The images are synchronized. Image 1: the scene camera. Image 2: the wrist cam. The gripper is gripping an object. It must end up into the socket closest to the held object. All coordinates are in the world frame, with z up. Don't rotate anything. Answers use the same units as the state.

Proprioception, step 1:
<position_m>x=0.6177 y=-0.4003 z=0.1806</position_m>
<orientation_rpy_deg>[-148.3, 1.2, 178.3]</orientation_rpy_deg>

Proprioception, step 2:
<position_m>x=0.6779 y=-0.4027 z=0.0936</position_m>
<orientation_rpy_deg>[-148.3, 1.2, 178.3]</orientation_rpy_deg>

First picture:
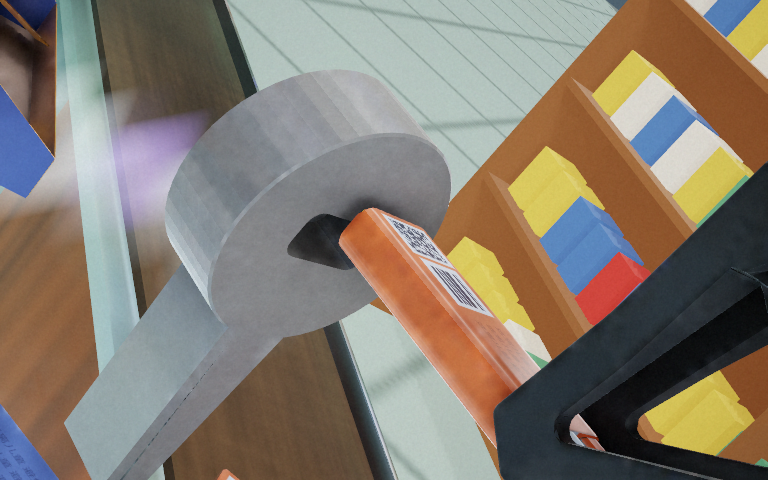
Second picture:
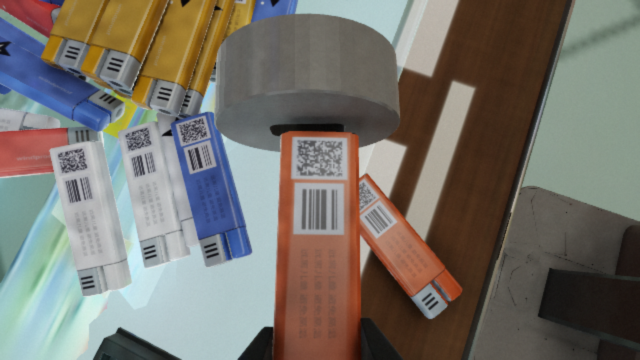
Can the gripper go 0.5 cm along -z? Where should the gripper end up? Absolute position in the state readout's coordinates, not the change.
x=0.6779 y=-0.4027 z=0.0886

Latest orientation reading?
[-148.3, 1.2, 178.3]

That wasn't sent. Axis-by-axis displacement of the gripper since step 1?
x=0.0602 y=-0.0024 z=-0.0870
